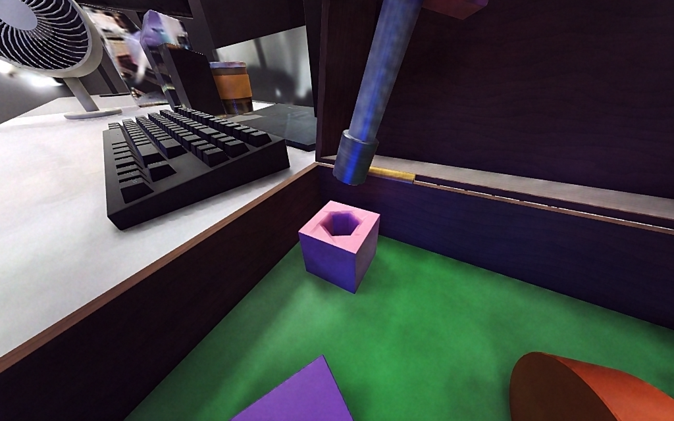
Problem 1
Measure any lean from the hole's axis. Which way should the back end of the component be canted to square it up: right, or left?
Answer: It should be canted left.
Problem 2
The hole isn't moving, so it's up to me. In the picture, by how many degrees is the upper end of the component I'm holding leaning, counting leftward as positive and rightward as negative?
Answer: -16°
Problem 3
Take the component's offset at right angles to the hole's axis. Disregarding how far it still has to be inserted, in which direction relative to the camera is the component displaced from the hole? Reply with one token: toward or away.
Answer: toward
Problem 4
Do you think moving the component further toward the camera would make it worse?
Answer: Yes
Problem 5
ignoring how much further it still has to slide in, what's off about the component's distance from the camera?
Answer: it's too close
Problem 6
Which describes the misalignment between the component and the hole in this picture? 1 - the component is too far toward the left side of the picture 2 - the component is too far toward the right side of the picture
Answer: 2
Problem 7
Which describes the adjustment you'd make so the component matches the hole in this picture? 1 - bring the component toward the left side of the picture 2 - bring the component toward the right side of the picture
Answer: 1
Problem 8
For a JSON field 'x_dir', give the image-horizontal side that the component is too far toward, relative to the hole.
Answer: right
